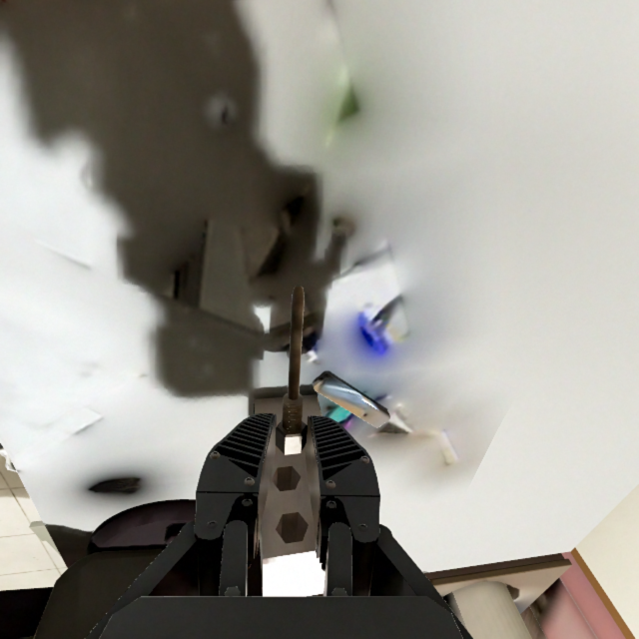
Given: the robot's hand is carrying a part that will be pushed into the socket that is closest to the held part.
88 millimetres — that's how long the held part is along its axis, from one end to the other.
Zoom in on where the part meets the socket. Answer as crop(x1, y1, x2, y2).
crop(160, 310, 400, 550)
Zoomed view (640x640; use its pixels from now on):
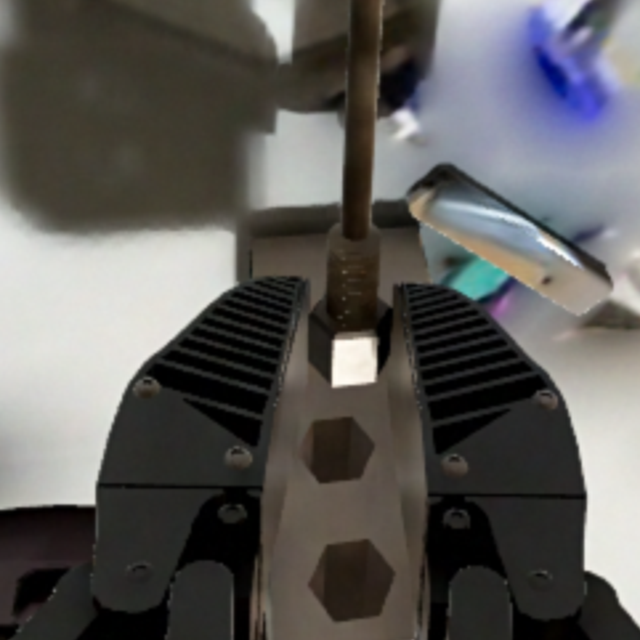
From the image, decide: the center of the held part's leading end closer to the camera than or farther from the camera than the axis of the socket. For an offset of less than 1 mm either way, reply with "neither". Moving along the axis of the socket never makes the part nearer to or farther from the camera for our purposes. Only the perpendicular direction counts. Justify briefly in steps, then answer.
Leading end at [348, 360], socket at [336, 449]
Gap along the axis ≈ 34.6 mm
Pushed straight in, it lands at [342, 463]
Its miss has a component of 14.0 px closer to the camera
Scale that way ≈ 4.28 px/mm
Offset = 14.0 / 4.28 = 3.3 mm
Answer: Closer
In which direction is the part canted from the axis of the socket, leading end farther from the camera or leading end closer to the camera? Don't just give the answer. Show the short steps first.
If it were straight, the part would be seen about 37° from end-on
It's seen about 46° from end-on
Its tail end leans 46 - 37 = 9° farther from the camera, so its leading end points closer to the camera
Answer: Closer
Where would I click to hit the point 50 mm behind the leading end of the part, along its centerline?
[359, 142]
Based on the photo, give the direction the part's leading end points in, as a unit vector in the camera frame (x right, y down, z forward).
[-0.07, 0.90, 0.44]
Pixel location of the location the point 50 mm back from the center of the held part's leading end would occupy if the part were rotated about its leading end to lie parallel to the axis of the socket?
[360, 170]
